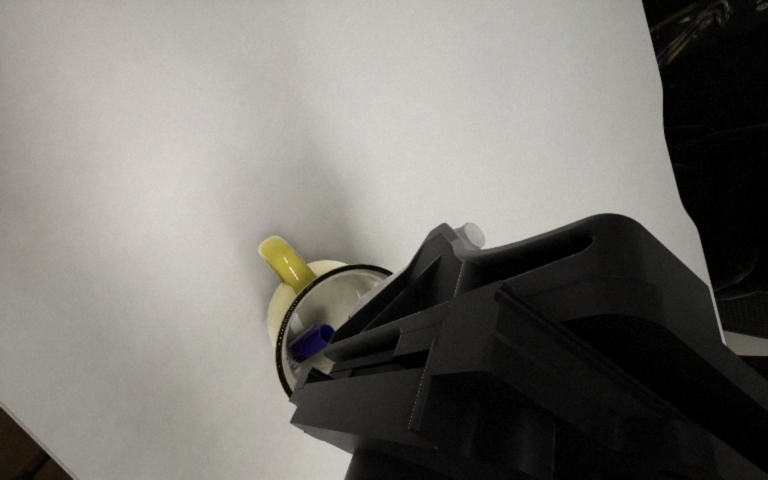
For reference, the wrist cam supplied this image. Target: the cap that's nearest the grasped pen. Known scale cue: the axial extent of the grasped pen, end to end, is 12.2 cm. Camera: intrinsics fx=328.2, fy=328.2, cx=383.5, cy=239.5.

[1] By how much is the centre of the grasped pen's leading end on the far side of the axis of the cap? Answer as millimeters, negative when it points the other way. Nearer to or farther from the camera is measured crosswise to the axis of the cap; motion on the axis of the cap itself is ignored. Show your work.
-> Leading end at (349, 319), cap at (327, 334)
Gap along the axis ≈ 22.8 mm
Pushed straight in, it lands at (330, 332)
Its miss has a component of 2.8 px away from the camera
Scale that way ≈ 1.04 px/mm
Offset = 2.8 / 1.04 = 2.7 mm
=> 2.7
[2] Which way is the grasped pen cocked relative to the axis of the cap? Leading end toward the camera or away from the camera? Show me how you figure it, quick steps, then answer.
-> If it were straight, the grasped pen would be seen about 47° from end-on
It's seen about 33° from end-on
Its rear end leans 47 - 33 = 14° toward the camera, so its leading end points away from the camera
=> away
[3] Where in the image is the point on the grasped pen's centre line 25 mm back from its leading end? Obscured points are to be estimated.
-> (366, 307)
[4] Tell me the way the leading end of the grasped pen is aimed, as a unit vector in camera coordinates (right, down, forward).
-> [-0.53, 0.48, 0.70]
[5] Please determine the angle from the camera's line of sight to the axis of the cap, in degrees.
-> 43°
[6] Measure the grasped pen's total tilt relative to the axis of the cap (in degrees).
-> 15°
